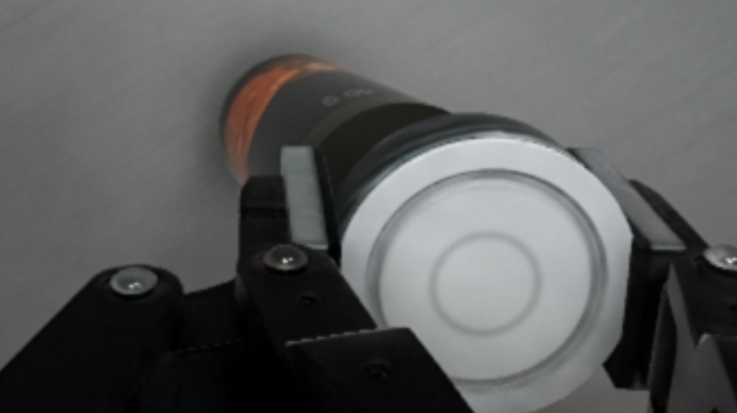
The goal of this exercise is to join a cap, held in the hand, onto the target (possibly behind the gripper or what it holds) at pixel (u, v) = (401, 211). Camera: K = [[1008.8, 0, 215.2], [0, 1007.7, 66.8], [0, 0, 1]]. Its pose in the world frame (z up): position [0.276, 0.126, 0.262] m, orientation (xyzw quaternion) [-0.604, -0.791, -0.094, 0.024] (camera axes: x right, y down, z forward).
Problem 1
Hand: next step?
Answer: Swing the cap's back end 9 degrees right and 6 degrees up in the image, pivoting on its leading end. Shift the cap 4 mm right and 5 mm down in the image. Then slide it straight on.
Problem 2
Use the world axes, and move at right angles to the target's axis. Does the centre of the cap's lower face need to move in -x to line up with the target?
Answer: No
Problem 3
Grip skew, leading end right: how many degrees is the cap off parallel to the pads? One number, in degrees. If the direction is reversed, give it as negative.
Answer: -1
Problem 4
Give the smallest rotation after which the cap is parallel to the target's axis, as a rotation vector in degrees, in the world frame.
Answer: [-7, -8, 0]
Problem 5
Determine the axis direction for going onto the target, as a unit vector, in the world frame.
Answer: [0.00, 0.00, -1.00]
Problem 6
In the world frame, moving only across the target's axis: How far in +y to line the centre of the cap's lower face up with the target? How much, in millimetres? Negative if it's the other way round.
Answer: 5
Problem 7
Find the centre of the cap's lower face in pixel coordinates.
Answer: (462, 247)
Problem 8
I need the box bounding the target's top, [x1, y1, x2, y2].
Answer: [293, 103, 504, 317]
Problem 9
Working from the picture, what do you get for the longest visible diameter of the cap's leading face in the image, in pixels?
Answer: 282
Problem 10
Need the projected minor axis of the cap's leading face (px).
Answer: 258
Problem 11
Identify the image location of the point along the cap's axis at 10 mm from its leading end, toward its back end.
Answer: (480, 276)
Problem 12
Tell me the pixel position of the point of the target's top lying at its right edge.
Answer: (506, 207)
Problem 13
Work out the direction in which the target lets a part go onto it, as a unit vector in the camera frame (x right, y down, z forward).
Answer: [-0.15, -0.12, 0.98]
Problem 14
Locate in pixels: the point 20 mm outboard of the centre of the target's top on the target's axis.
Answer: (441, 243)
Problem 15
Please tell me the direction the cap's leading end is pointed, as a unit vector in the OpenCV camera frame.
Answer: [0.00, -0.22, 0.98]
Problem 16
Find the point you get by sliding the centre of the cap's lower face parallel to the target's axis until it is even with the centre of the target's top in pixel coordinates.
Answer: (382, 187)
